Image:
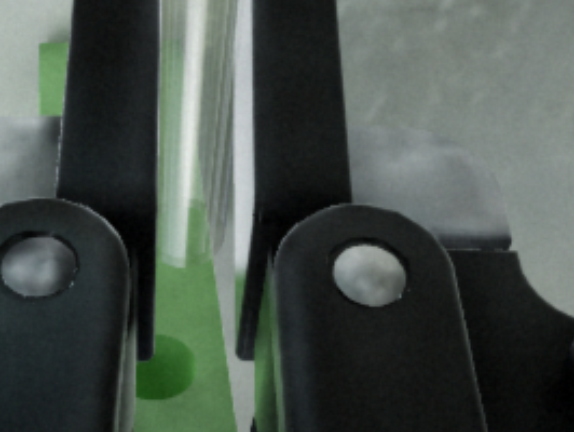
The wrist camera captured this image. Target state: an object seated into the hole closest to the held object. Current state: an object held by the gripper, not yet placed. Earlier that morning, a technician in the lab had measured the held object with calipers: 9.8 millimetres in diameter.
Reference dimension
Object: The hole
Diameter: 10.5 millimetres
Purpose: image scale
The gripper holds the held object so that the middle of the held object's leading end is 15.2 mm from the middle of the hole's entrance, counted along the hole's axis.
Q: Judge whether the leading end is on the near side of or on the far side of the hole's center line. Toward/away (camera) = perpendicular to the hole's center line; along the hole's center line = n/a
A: Far side

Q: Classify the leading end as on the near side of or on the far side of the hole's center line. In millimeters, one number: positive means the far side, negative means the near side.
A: 8.0

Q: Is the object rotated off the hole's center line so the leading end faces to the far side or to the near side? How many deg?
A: 15° to the far side

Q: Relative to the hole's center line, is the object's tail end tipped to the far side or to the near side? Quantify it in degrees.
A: 15° to the near side
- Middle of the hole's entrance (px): x=154, y=366
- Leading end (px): x=183, y=232
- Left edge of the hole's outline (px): x=112, y=365
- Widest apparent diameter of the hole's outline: 85 px
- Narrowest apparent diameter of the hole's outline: 66 px
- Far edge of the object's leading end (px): x=184, y=198
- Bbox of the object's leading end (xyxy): [143, 198, 224, 268]
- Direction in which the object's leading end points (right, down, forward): [-0.04, 0.56, 0.83]
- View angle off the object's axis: 31°
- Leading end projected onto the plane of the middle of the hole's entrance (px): x=180, y=318
